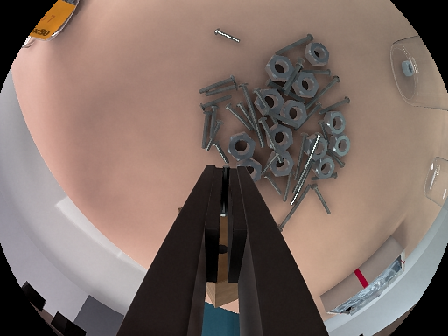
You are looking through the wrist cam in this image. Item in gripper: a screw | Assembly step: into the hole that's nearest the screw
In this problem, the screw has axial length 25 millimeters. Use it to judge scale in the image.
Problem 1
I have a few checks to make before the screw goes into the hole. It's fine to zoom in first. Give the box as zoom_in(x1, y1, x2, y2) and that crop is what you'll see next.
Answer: zoom_in(170, 150, 300, 280)
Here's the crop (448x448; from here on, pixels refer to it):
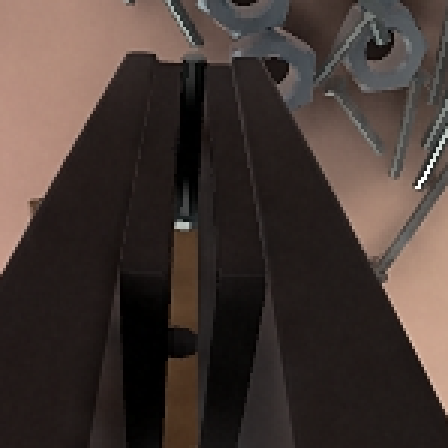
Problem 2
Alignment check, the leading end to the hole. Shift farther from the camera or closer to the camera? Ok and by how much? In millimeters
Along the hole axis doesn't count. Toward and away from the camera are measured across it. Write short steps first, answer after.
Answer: Leading end at [185, 225], hole at [177, 341]
Gap along the axis ≈ 21.7 mm
Pushed straight in, it lands at [180, 333]
Its miss has a component of 9.0 px farther from the camera
Scale that way ≈ 4.36 px/mm
Offset = 9.0 / 4.36 = 2.1 mm
So: Closer, 2.1 mm
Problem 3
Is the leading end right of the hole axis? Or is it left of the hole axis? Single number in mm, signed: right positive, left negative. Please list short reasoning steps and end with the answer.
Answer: Leading end at [185, 225], hole at [177, 341]
Gap along the axis ≈ 21.7 mm
Pushed straight in, it lands at [180, 333]
Its miss has a component of 2.1 px right
Scale that way ≈ 6.29 px/mm
Offset = 2.1 / 6.29 = 0.3 mm
So: 0.3
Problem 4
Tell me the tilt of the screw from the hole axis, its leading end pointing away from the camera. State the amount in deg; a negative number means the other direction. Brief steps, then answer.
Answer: Leading end at [185, 225]
20 mm back along its center line: [192, 91]
If it were straight, that would be at [192, 92]
The difference has a component of 1.3 px farther from the camera
At about 2.87 px/mm, that's 1.3 / 2.87 = 0.5 mm
Its back end leans asin(0.5 / 20) = 1° that way, so its leading end points closer to the camera
So: -1
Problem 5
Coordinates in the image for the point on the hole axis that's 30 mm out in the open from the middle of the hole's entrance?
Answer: [185, 182]
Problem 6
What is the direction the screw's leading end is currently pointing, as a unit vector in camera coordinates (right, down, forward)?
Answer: [-0.04, 0.96, 0.29]
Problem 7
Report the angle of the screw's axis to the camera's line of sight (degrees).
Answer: 57 degrees
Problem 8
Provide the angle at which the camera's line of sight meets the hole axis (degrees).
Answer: 43 degrees
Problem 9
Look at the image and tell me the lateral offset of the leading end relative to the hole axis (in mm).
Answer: 2.1 mm
